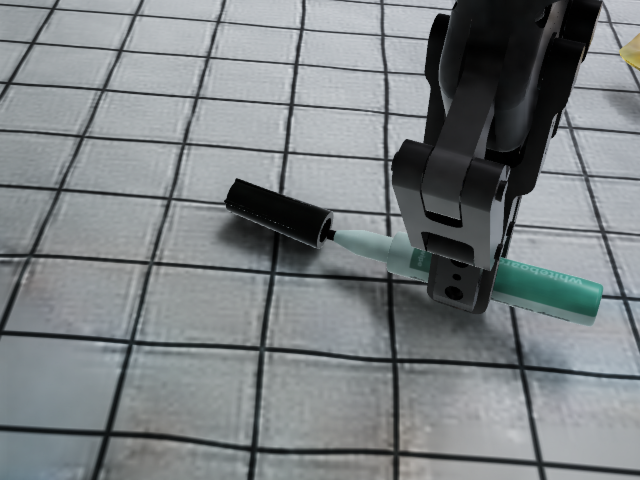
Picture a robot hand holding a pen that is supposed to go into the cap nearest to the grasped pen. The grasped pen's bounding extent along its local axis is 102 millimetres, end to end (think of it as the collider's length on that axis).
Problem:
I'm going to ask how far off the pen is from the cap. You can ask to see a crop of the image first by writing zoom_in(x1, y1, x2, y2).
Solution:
zoom_in(290, 170, 400, 280)
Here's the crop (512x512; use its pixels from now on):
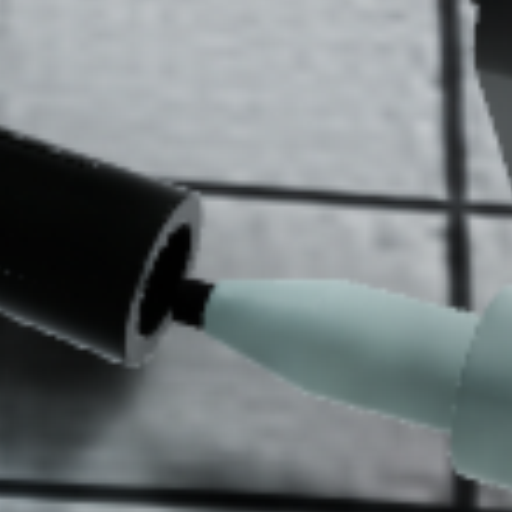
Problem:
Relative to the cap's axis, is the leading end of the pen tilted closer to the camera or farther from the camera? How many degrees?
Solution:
5° farther
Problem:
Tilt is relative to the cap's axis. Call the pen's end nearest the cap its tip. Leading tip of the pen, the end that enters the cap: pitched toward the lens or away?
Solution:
Away
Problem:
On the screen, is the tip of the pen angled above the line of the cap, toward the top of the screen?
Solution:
No
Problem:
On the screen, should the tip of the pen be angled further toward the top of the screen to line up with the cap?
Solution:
Yes
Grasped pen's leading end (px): [179, 299]
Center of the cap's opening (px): [164, 280]
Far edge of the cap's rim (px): [179, 286]
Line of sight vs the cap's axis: 75°
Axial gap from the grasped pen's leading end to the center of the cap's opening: 0.0022 m
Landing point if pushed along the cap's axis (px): [156, 290]
